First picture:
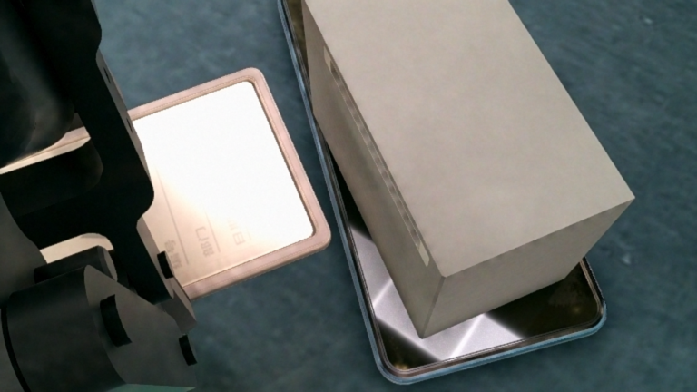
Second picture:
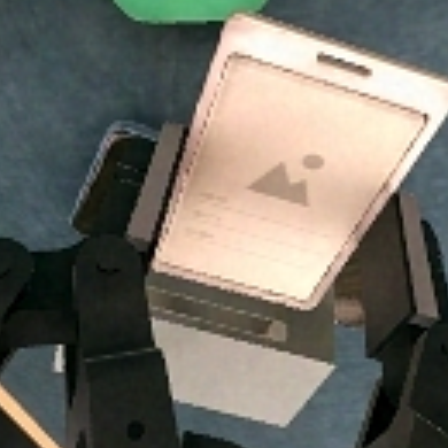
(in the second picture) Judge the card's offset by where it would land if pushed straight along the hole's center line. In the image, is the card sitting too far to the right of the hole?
Yes

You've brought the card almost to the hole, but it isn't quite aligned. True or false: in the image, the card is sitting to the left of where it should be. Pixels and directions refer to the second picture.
False

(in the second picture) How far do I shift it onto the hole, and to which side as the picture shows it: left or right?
7.7 mm to the left
